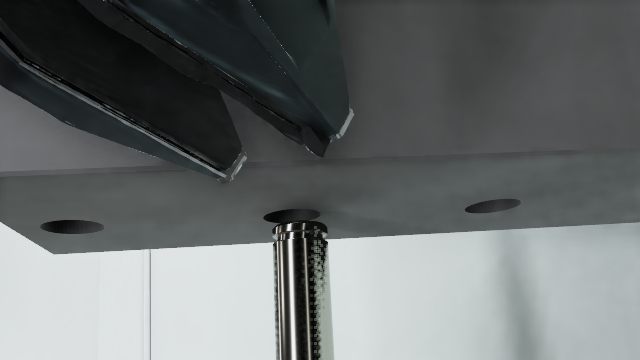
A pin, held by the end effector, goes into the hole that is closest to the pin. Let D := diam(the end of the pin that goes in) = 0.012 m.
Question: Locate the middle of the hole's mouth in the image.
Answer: [292, 216]
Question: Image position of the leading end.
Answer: [299, 226]
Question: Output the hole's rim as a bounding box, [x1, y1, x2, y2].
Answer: [263, 208, 320, 223]
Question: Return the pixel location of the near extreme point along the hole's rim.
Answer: [291, 209]
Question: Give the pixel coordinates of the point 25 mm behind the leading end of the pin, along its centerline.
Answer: [304, 345]
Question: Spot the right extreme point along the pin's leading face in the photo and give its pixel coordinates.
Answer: [327, 225]
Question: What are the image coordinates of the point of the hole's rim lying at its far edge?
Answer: [292, 223]
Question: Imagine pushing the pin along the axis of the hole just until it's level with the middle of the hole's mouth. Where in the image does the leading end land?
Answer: [298, 214]
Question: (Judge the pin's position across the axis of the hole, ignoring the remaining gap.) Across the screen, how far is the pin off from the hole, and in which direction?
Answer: 1.5 mm to the right
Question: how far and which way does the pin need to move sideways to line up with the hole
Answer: 1.5 mm left
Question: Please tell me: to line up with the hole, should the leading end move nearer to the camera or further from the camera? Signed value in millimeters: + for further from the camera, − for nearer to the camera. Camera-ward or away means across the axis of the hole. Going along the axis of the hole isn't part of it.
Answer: 1.6
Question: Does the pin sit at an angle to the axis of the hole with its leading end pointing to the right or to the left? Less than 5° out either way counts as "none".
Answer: none
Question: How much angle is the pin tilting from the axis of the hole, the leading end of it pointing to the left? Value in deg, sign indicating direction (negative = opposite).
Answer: -1.6
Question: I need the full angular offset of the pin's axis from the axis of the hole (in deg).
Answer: 1.7°
